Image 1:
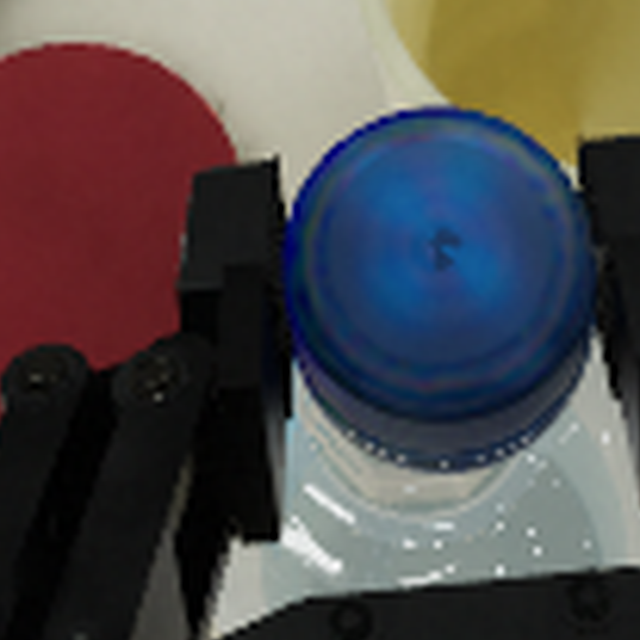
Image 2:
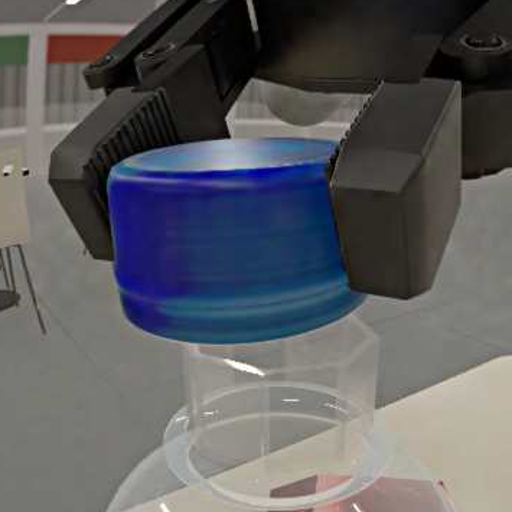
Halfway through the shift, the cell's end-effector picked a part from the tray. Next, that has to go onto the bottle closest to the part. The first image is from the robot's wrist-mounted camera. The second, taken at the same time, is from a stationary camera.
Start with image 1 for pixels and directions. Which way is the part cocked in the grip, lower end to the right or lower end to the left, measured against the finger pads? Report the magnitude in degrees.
0 degrees
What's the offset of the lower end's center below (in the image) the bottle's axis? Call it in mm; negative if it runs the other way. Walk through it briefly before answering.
Lower end at [440, 312], bottle at [411, 351]
Gap along the axis ≈ 5.9 mm
Pushed straight on, it lands at [441, 326]
Its miss has a component of 24.8 px toward the top of the picture
Scale that way ≈ 10.0 px/mm
Offset = 24.8 / 10.0 = 2.5 mm
=> -2.5
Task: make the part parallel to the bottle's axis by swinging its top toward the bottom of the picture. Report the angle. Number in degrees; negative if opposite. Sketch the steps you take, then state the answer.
Lower end at [440, 312]
10 mm back along its center line: [439, 275]
If it were straight, that would be at [438, 286]
The difference has a component of 11.4 px toward the top of the picture
At about 10.49 px/mm, that's 11.4 / 10.49 = 1.1 mm
Its top leans asin(1.1 / 10) = 6° that way, so its lower end points toward the bottom of the picture
=> +6
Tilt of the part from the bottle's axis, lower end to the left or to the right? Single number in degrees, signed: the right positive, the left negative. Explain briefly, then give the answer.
Lower end at [440, 312]
10 mm back along its center line: [439, 275]
If it were straight, that would be at [438, 286]
The difference has a component of 1.4 px to the right
At about 10.04 px/mm, that's 1.4 / 10.04 = 0.1 mm
Its top leans asin(0.1 / 10) = 1° that way, so its lower end points to the left
=> -1
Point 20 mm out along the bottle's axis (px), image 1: [402, 302]
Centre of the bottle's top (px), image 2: [278, 331]
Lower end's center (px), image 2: [245, 288]
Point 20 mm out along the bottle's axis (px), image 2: [282, 174]
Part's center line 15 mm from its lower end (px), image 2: [238, 168]
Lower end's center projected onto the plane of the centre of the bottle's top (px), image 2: [246, 332]
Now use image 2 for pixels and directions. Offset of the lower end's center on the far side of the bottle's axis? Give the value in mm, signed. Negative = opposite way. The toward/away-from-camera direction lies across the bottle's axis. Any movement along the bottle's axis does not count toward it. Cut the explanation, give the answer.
-0.3
